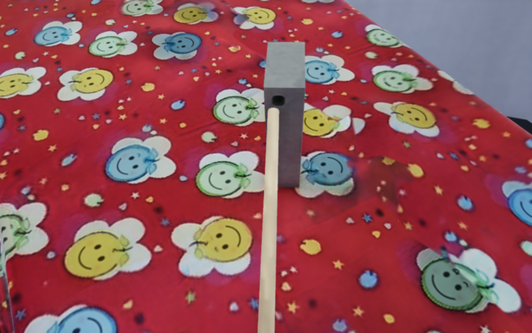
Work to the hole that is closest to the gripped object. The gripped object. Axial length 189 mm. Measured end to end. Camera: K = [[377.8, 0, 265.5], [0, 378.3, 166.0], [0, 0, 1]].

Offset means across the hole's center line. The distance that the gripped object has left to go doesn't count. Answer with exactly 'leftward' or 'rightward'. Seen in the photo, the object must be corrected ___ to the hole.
rightward
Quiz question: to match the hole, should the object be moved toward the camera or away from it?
Away from it
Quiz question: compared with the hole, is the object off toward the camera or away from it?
Toward it
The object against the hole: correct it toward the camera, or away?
away
